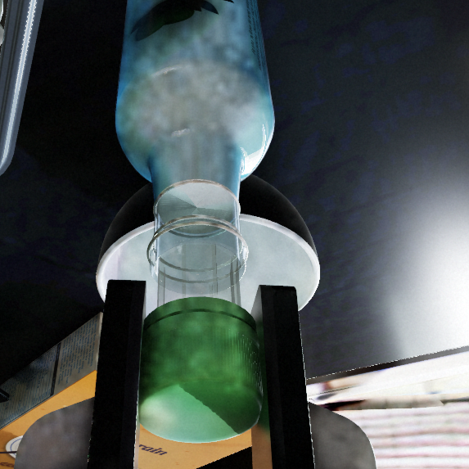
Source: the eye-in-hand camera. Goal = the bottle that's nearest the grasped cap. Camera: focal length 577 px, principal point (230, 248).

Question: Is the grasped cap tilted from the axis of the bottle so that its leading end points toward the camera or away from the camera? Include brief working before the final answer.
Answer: If it were straight, the grasped cap would be seen about 61° from end-on
It's seen about 53° from end-on
Its rear end leans 61 - 53 = 8° toward the camera, so its leading end points away from the camera
Answer: away
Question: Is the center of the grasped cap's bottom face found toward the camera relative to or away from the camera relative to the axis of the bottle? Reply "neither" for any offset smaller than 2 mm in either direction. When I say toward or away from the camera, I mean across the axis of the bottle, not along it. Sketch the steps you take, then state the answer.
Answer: Leading end at (199, 334), bottle at (199, 316)
Gap along the axis ≈ 9.9 mm
Pushed straight on, it lands at (198, 294)
Its miss has a component of 21.7 px toward the camera
Scale that way ≈ 2.32 px/mm
Offset = 21.7 / 2.32 = 9.4 mm
Answer: toward
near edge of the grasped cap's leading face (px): (198, 295)
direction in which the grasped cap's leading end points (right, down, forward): [-0.05, -0.70, 0.71]
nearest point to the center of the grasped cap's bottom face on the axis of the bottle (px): (199, 354)
